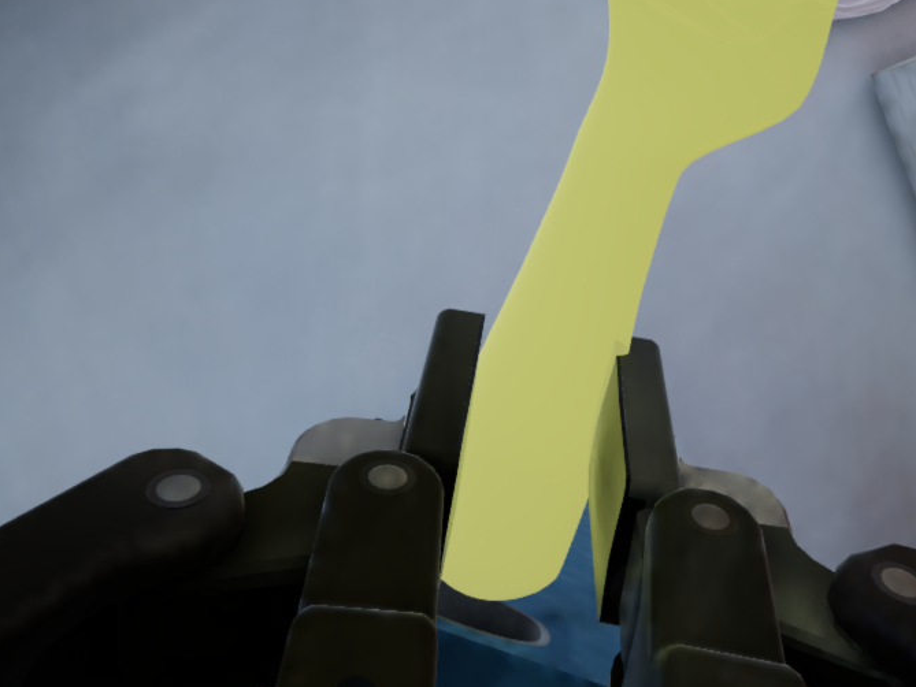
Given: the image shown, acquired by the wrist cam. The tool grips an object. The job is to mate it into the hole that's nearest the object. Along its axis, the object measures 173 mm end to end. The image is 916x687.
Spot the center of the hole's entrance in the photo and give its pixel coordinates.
x=461, y=605

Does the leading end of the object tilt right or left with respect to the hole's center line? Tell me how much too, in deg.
2 degrees right

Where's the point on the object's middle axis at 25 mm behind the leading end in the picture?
x=515, y=495

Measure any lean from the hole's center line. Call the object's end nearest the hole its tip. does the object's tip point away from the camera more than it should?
yes

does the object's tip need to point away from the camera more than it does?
no

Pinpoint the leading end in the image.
x=479, y=593

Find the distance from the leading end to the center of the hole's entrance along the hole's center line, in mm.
2

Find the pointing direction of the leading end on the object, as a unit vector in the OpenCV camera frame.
[-0.26, 0.81, 0.52]

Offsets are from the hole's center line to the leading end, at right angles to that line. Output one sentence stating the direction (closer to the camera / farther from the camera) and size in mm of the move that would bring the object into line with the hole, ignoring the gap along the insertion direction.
Move it 2 mm closer to the camera.

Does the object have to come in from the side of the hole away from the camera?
Yes

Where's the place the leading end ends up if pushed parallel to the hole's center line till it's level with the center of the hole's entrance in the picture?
x=474, y=605
